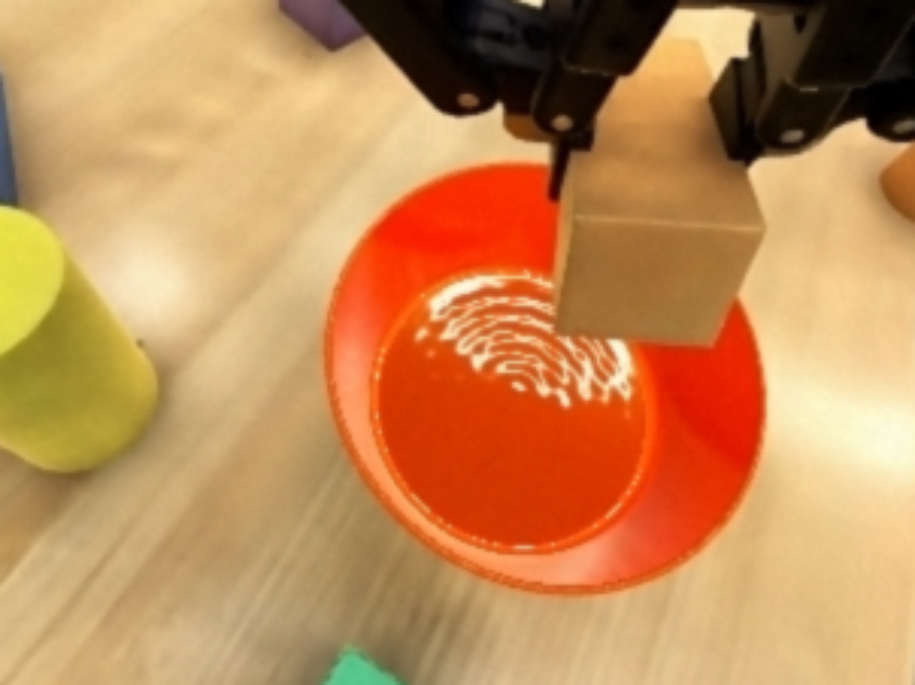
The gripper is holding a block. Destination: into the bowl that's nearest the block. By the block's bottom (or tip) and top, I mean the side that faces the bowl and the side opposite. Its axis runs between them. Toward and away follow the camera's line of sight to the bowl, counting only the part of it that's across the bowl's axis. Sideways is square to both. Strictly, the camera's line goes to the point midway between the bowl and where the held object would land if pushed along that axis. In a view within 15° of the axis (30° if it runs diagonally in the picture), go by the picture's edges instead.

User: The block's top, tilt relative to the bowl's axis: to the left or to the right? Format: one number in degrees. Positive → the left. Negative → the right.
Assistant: 13.5

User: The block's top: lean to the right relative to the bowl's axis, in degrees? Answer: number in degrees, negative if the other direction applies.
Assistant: -13.5

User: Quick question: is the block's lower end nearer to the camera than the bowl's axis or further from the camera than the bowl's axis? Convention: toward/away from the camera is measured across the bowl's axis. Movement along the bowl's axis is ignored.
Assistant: Further

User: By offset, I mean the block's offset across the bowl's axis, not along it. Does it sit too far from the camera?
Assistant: Yes.

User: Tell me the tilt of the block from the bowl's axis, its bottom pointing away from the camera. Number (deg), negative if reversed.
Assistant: -5.9

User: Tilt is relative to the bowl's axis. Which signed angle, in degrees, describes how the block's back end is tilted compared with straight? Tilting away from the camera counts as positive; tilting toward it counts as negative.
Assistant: +5.9°

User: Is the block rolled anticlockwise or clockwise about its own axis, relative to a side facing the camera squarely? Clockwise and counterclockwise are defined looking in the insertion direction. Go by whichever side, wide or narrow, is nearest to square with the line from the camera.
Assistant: Anticlockwise
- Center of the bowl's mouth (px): (555, 338)
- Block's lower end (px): (618, 231)
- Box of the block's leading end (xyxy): [550, 144, 712, 349]
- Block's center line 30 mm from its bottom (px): (640, 143)
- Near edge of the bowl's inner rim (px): (428, 536)
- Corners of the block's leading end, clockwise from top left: (550, 144), (667, 152), (712, 349), (552, 338)
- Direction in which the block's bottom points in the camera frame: [-0.03, 0.71, 0.70]
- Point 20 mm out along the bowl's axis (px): (577, 304)
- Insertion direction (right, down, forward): [-0.18, 0.54, 0.82]
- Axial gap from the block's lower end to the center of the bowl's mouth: 13.5 mm
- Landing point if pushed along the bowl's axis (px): (603, 255)
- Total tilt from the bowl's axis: 14.7 degrees
